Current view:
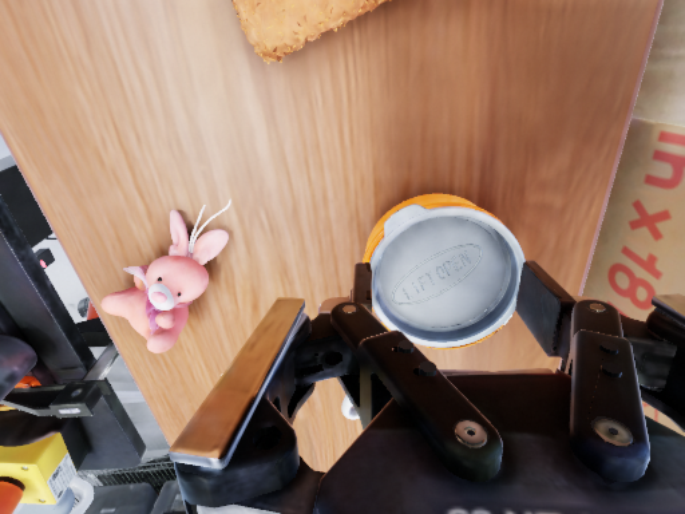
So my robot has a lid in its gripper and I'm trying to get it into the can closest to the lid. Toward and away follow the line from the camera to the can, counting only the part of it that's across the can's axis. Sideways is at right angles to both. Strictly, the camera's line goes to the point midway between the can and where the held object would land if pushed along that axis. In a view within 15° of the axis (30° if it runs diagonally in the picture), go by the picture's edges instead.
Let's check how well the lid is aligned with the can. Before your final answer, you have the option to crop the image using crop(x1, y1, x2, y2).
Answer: crop(270, 0, 630, 360)
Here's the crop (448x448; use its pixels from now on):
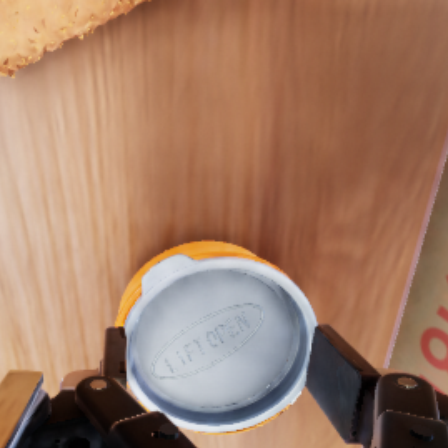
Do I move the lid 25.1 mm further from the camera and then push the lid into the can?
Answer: Not yet. Swing the lid's rear end 9° further from the camera, pivoting on its leading end. Then make that move, and guide it straight in.
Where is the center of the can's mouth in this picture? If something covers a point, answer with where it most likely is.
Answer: (228, 376)
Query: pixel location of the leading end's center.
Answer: (212, 341)
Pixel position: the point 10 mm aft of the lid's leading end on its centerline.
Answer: (217, 353)
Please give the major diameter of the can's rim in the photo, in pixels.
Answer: 160 px
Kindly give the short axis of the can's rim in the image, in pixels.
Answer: 119 px
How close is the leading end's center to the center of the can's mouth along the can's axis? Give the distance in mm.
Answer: 8.7 mm
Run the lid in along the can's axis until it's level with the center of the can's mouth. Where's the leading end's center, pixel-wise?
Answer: (207, 328)
